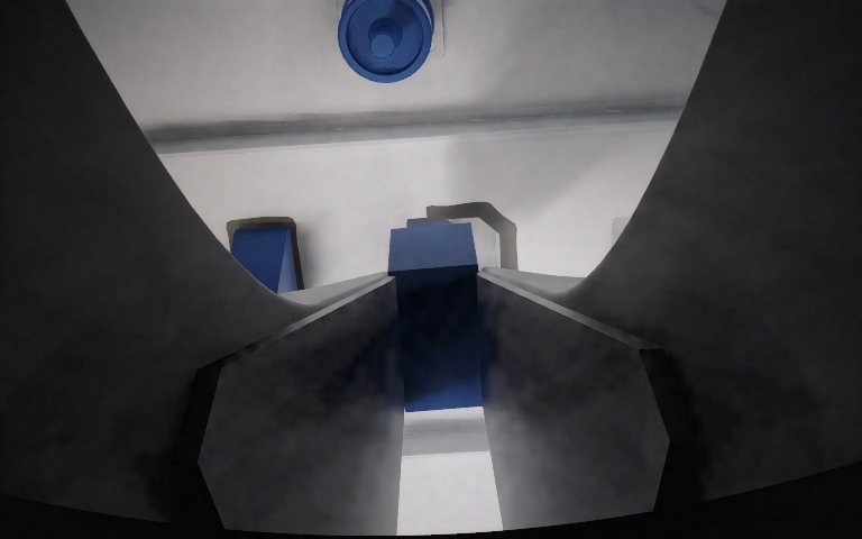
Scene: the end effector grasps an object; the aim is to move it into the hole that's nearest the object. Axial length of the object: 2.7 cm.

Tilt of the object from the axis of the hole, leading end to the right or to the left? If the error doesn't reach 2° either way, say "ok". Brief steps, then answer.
Leading end at [436, 265]
20 mm back along its center line: [439, 319]
If it were straight, that would be at [438, 323]
The difference has a component of 1.3 px to the right
At about 7.15 px/mm, that's 1.3 / 7.15 = 0.2 mm
Its back end leans asin(0.2 / 20) = 1° that way, so its leading end points to the left
Answer: ok

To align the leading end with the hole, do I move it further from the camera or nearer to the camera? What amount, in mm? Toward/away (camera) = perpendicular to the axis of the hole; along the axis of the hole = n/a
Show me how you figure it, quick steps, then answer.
Leading end at [436, 265], hole at [473, 265]
Gap along the axis ≈ 16.5 mm
Pushed straight in, it lands at [435, 228]
Its miss has a component of 40.0 px nearer to the camera
Scale that way ≈ 5.14 px/mm
Offset = 40.0 / 5.14 = 7.8 mm
Answer: further, 7.8 mm

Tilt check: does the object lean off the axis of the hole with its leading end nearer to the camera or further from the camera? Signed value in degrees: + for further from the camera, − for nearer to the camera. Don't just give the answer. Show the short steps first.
If it were straight, the object would be seen about 24° from end-on
It's seen about 22° from end-on
Its back end leans 24 - 22 = 2° nearer to the camera, so its leading end points further from the camera
Answer: 2

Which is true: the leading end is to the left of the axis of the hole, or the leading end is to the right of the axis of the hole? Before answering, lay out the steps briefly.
Leading end at [436, 265], hole at [473, 265]
Gap along the axis ≈ 16.5 mm
Pushed straight in, it lands at [435, 228]
Its miss has a component of 35.0 px to the left
Scale that way ≈ 5.58 px/mm
Offset = 35.0 / 5.58 = 6.3 mm
Answer: left
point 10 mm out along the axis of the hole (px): [476, 289]
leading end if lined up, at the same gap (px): [478, 306]
